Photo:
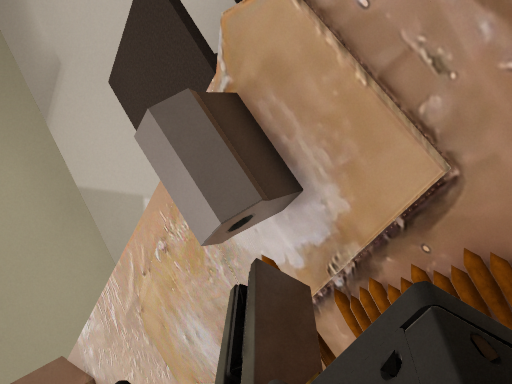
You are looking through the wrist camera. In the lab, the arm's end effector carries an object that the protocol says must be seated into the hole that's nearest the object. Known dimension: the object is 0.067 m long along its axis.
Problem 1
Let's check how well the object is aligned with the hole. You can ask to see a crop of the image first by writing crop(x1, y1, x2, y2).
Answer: crop(190, 180, 290, 280)
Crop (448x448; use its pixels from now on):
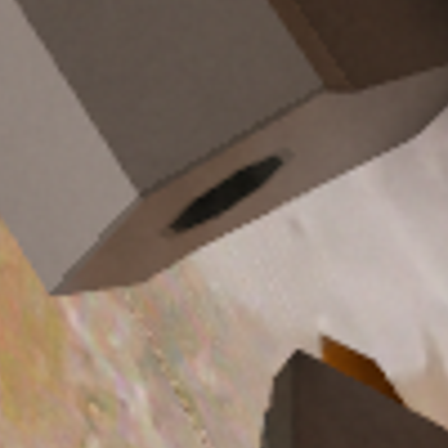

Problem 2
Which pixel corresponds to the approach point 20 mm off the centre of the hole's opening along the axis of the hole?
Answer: x=346, y=378

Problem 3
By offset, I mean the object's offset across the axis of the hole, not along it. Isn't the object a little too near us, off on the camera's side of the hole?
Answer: No

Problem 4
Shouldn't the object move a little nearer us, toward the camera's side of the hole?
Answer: Yes

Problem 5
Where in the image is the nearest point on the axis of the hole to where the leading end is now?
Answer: x=315, y=330

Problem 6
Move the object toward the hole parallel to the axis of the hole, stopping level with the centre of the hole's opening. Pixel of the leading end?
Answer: x=233, y=198

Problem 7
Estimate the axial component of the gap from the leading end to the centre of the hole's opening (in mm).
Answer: 15

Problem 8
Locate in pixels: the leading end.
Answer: x=319, y=333

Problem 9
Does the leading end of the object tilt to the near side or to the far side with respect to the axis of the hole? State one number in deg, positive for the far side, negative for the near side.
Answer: +5

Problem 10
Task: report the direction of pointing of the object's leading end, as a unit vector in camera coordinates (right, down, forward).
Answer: [-0.53, -0.79, 0.32]

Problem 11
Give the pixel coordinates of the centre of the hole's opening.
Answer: x=227, y=194
